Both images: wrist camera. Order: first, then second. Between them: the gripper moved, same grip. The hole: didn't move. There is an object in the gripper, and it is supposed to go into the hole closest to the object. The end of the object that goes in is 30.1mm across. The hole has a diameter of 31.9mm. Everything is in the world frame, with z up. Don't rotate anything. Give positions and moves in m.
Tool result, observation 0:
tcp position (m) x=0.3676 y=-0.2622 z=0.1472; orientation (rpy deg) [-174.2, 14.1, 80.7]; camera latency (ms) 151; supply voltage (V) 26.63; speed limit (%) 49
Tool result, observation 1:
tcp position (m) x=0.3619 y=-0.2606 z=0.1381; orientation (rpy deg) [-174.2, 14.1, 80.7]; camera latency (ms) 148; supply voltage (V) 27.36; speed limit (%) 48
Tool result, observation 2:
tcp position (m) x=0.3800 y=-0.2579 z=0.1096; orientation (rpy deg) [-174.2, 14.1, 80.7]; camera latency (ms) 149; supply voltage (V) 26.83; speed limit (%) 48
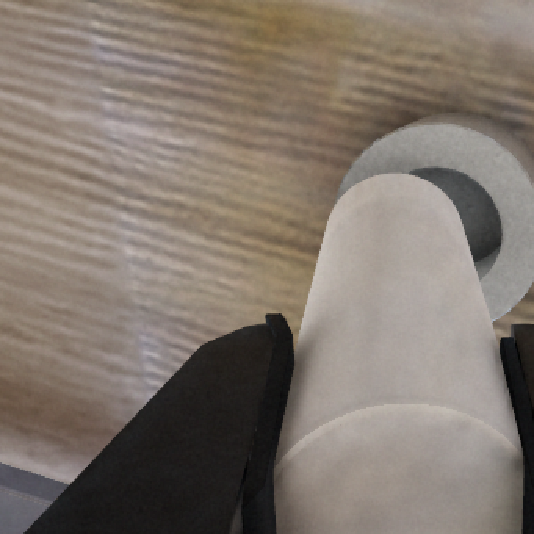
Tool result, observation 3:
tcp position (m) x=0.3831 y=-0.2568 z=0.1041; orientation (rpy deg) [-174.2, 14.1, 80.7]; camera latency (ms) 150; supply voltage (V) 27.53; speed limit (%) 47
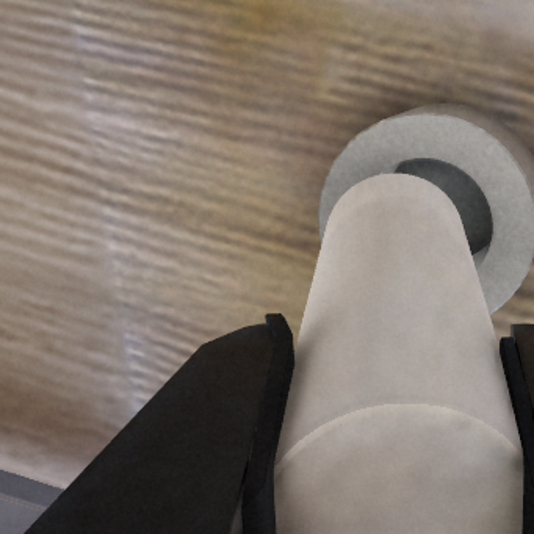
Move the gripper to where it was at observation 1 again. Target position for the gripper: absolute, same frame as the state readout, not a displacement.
x=0.3619 y=-0.2606 z=0.1381
